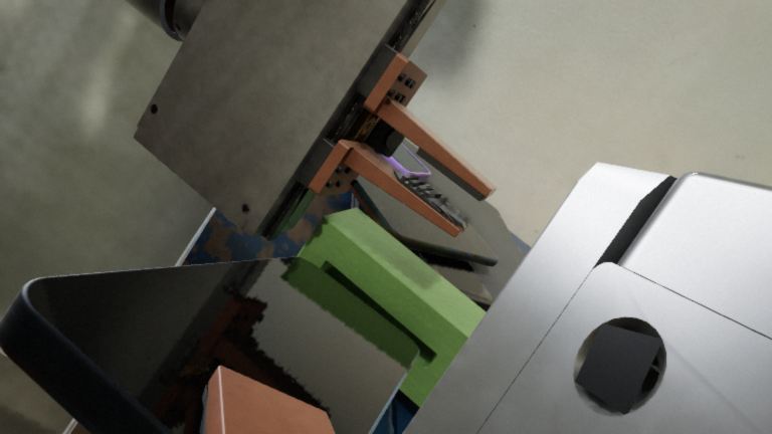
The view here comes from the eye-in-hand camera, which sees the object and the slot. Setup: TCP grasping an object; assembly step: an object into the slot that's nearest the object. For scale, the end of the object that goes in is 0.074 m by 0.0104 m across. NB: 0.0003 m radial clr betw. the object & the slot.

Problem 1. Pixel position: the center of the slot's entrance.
(374, 313)
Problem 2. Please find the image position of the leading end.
(355, 308)
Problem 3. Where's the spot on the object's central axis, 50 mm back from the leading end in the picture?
(325, 324)
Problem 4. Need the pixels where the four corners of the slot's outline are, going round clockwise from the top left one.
(326, 259), (437, 354), (425, 370), (315, 275)
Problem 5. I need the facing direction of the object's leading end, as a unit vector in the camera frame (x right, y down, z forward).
[0.19, 0.05, 0.98]
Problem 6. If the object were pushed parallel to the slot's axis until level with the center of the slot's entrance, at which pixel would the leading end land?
(367, 300)
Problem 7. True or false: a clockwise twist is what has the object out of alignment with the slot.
False
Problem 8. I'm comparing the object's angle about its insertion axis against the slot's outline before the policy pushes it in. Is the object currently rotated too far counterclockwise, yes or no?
Yes.
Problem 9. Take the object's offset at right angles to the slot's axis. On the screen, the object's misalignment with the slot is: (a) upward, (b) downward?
(a) upward
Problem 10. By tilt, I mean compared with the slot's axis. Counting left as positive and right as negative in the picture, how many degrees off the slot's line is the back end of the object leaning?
-9°
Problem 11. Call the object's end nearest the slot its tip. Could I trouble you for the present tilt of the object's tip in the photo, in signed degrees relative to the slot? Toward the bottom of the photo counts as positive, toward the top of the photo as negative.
+10°
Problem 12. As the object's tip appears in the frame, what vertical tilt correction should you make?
Tip tilted up
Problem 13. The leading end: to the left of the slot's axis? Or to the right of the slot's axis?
Left
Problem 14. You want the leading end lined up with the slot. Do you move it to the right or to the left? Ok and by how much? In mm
Right, 4.0 mm
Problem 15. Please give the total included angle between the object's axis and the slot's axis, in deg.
13 degrees
